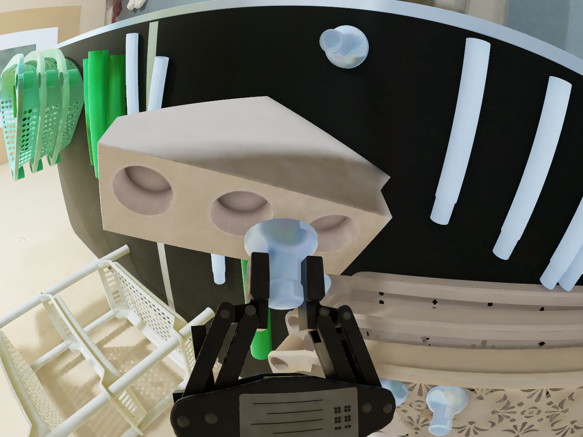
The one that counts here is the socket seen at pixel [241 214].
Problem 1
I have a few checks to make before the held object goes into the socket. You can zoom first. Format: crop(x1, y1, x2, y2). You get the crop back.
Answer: crop(160, 60, 410, 310)
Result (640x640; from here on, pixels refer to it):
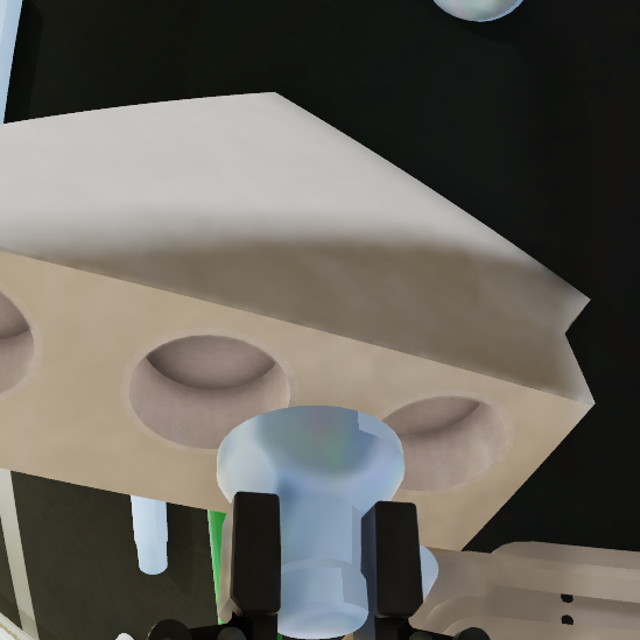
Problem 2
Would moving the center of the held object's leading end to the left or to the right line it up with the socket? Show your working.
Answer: Leading end at (310, 459), socket at (209, 396)
Gap along the axis ≈ 25.9 mm
Pushed straight in, it lands at (302, 366)
Its miss has a component of 93.8 px to the right
Scale that way ≈ 4.61 px/mm
Offset = 93.8 / 4.61 = 20.3 mm
=> left
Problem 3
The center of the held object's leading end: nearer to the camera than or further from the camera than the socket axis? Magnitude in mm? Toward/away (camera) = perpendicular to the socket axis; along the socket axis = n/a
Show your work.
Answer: Leading end at (310, 459), socket at (209, 396)
Gap along the axis ≈ 25.9 mm
Pushed straight in, it lands at (302, 366)
Its miss has a component of 28.9 px nearer to the camera
Scale that way ≈ 3.29 px/mm
Offset = 28.9 / 3.29 = 8.8 mm
=> 8.8 mm nearer
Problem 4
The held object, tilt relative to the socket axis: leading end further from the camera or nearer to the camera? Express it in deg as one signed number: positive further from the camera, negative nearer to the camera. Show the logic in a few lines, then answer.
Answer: If it were straight, the held object would be seen about 51° from end-on
It's seen about 58° from end-on
Its tail end leans 58 - 51 = 7° further from the camera, so its leading end points nearer to the camera
=> -7
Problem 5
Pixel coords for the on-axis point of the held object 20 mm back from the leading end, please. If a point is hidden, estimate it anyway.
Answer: (314, 556)
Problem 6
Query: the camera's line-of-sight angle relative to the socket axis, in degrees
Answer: 46
